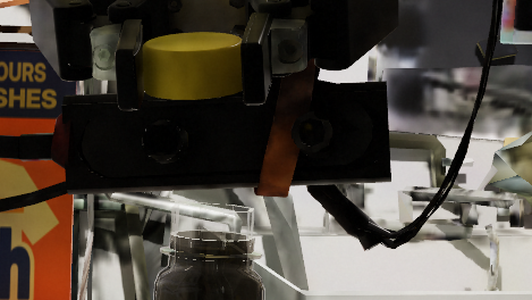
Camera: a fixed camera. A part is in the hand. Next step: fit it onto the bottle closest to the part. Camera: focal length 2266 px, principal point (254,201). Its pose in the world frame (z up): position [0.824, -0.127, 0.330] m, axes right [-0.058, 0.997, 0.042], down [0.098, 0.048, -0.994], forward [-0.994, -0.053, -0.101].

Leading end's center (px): (195,88)
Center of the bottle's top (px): (213,207)
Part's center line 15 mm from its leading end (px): (193,44)
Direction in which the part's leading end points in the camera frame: [0.05, 0.96, 0.26]
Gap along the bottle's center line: 40 mm
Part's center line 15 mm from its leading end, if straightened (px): (197,43)
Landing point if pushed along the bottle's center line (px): (190,207)

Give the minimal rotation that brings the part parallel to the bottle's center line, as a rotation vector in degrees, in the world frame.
[-4, -10, 0]

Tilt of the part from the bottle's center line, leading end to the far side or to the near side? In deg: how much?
Far side, 9°

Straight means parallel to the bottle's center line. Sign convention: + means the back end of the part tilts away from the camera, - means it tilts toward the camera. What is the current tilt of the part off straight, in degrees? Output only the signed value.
-9

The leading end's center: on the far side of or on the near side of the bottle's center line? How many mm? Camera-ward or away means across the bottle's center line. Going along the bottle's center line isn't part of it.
Hard to tell from this view: somewhere between 8 mm to the near side and 8 mm to the far side. I'd look again from closer, or from another side.

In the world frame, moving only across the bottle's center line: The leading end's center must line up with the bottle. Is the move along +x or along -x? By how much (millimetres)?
Can't tell exactly from this view: probably between 15 mm -x and 1 mm -x. I'd look again from closer, or from another side.

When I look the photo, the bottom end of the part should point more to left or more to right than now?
left

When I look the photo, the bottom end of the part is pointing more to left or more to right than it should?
right
